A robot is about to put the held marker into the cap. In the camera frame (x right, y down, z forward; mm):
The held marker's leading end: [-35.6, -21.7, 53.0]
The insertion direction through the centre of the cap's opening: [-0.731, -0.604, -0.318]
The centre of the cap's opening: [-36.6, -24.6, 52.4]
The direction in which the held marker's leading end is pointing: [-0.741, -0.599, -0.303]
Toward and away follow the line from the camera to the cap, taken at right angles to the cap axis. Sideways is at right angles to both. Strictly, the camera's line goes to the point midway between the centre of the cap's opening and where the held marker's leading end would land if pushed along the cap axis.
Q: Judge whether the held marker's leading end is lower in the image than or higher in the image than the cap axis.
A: lower

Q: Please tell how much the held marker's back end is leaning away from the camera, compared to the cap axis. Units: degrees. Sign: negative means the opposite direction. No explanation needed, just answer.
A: -1

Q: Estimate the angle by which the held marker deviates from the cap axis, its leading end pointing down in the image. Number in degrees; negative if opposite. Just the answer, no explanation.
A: 1
